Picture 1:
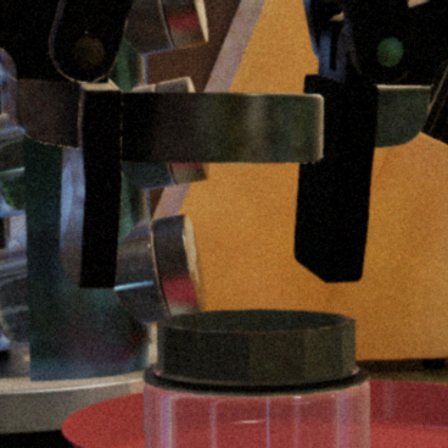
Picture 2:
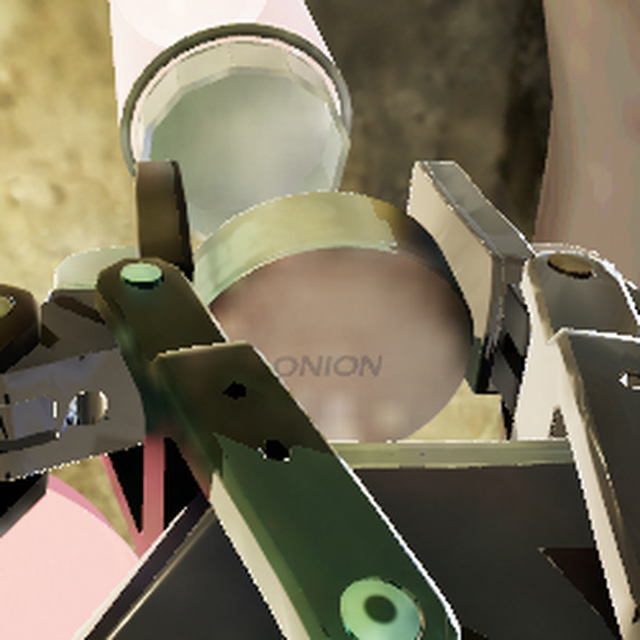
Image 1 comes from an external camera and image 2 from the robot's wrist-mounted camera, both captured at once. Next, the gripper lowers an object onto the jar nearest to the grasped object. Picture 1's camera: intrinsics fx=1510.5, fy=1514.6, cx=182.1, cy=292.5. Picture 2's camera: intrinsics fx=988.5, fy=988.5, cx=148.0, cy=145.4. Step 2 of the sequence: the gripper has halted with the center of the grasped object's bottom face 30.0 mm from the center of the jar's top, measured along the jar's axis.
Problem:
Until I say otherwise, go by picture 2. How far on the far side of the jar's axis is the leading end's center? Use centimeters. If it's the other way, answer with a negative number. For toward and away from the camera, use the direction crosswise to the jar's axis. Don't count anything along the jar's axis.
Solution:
1.0
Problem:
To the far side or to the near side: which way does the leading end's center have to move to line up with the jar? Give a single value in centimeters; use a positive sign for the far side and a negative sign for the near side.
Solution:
-1.0
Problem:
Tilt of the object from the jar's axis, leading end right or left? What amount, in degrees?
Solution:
Right, 1 degree
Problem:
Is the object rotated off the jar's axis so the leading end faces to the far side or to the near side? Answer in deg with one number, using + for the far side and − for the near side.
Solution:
1
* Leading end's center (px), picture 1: [209, 161]
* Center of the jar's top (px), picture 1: [255, 320]
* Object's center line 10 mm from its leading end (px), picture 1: [209, 108]
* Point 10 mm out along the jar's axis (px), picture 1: [254, 267]
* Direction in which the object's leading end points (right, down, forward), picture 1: [0.00, 0.99, 0.10]
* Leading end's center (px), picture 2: [310, 306]
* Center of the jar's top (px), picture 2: [244, 160]
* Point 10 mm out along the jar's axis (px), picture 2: [253, 191]
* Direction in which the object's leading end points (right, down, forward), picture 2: [-0.05, -0.51, 0.86]
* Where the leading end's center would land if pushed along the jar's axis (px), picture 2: [276, 198]
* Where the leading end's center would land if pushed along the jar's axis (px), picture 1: [211, 316]
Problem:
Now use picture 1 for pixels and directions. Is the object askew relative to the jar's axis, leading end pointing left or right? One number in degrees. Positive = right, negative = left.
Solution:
-1
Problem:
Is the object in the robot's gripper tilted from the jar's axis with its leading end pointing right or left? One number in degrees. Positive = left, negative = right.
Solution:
1
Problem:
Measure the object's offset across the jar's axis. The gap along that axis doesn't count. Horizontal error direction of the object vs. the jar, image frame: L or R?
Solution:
L
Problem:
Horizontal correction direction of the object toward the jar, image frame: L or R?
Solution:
R
